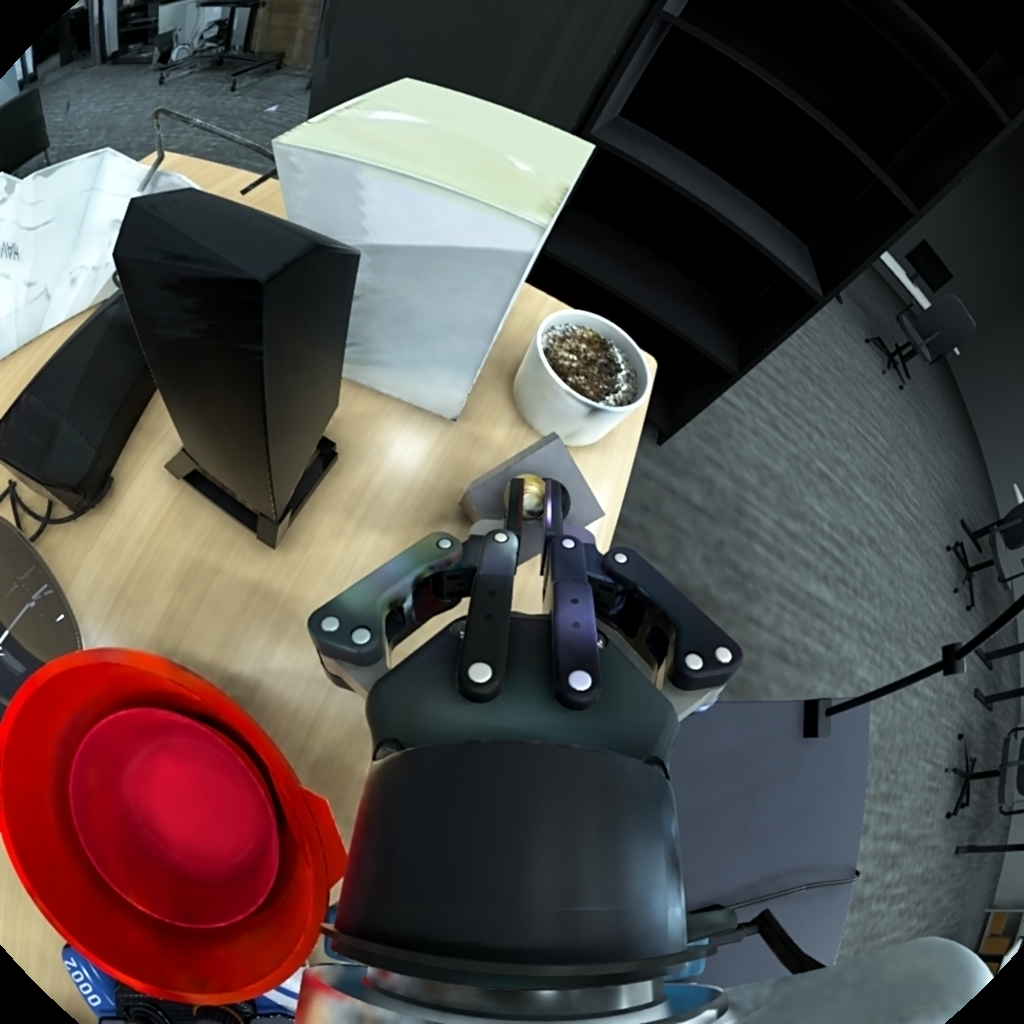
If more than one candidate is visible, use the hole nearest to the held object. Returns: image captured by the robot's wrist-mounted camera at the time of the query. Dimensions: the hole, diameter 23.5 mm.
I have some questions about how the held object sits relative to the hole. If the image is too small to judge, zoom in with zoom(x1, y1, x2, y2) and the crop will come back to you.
zoom(430, 440, 600, 610)
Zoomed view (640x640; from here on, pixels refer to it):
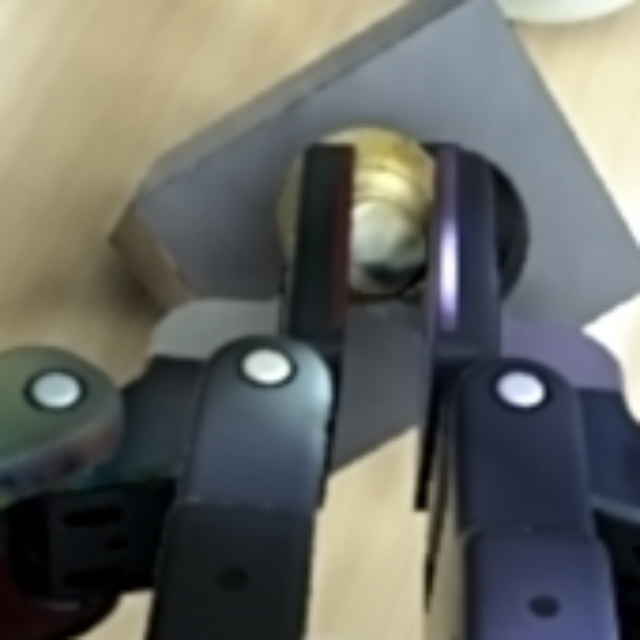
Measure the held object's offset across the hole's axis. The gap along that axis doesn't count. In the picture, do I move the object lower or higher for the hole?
Move it lower in the picture.
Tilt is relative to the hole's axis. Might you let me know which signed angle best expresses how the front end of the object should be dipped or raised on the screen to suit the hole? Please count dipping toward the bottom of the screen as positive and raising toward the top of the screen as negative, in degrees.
-5°
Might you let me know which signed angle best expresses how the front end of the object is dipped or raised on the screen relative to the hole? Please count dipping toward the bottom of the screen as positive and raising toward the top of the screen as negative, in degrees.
+5°
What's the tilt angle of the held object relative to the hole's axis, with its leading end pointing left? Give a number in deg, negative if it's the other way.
1
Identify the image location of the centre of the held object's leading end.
x=364, y=216
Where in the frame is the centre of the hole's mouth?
x=433, y=238
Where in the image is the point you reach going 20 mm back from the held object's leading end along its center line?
x=372, y=236
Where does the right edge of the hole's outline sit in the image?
x=530, y=238
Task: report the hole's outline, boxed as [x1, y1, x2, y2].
[336, 143, 528, 331]
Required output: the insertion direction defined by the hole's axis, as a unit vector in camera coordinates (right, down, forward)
[0.01, -0.24, 0.97]
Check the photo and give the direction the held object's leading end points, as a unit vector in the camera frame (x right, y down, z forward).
[-0.01, -0.14, 0.99]
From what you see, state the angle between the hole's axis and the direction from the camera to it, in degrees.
13 degrees
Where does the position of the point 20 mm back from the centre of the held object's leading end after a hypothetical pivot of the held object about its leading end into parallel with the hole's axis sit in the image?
x=368, y=254
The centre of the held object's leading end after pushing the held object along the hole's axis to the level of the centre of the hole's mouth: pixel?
x=364, y=212
